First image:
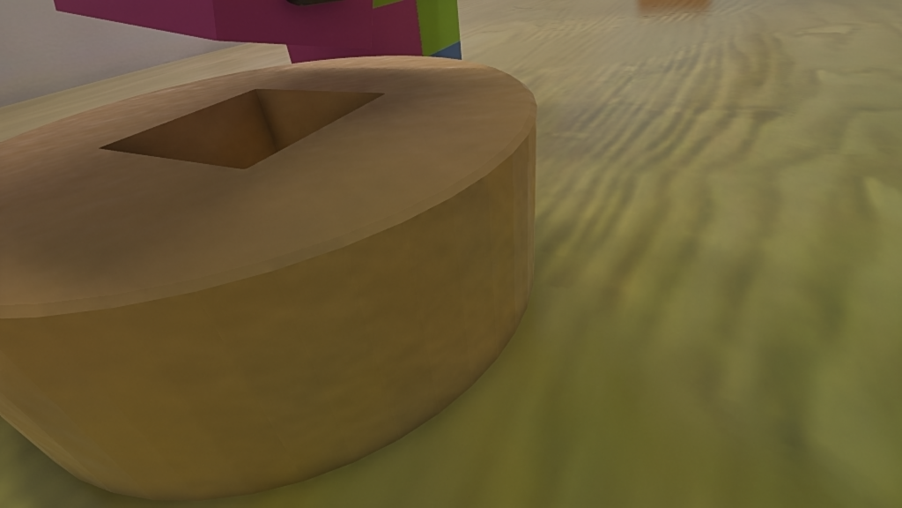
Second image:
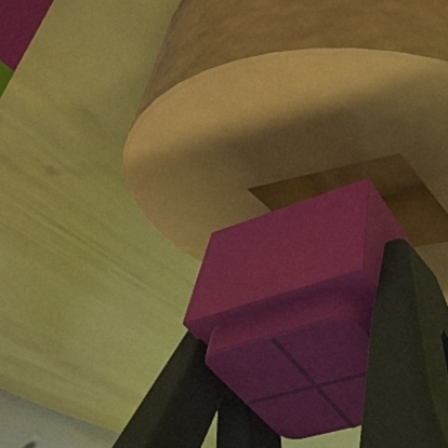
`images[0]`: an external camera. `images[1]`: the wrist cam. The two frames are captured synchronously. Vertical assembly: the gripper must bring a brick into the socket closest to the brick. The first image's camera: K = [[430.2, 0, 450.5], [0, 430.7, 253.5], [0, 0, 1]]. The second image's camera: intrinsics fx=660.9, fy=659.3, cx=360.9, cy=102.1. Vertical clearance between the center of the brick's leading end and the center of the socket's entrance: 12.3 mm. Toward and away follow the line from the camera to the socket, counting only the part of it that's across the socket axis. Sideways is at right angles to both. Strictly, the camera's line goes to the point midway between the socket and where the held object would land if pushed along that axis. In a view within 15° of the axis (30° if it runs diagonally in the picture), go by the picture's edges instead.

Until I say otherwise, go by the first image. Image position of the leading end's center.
(231, 32)
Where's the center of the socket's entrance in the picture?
(251, 118)
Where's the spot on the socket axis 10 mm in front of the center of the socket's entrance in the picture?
(228, 53)
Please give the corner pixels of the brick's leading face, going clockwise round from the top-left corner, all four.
(54, 10), (240, 26), (372, 49), (216, 40)
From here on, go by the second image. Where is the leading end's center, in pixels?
(330, 264)
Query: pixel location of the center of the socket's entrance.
(360, 214)
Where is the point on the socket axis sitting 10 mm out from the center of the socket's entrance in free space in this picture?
(356, 260)
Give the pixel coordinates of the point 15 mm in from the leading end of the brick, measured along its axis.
(321, 334)
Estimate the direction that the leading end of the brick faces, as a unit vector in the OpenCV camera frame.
[0.05, -0.57, 0.82]
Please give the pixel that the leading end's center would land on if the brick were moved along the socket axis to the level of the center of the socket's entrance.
(336, 206)
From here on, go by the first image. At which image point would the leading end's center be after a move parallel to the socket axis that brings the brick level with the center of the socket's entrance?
(259, 109)
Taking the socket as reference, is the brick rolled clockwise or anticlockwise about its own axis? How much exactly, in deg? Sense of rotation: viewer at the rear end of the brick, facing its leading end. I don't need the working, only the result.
0 degrees
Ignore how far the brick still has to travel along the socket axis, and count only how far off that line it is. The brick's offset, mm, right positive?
2 mm
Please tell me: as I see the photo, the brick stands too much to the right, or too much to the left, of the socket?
Too much to the right
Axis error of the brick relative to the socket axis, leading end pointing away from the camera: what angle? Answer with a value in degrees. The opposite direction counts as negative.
-2
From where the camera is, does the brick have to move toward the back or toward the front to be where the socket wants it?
front
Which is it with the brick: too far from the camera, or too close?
Too far from the camera, 5 mm.
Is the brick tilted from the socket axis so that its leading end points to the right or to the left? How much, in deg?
15 degrees left
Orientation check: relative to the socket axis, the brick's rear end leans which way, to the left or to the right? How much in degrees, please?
15 degrees right
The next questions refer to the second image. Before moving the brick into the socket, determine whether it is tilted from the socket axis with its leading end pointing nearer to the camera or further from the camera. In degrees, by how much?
15 degrees further
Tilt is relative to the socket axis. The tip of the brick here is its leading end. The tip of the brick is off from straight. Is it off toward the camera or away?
away
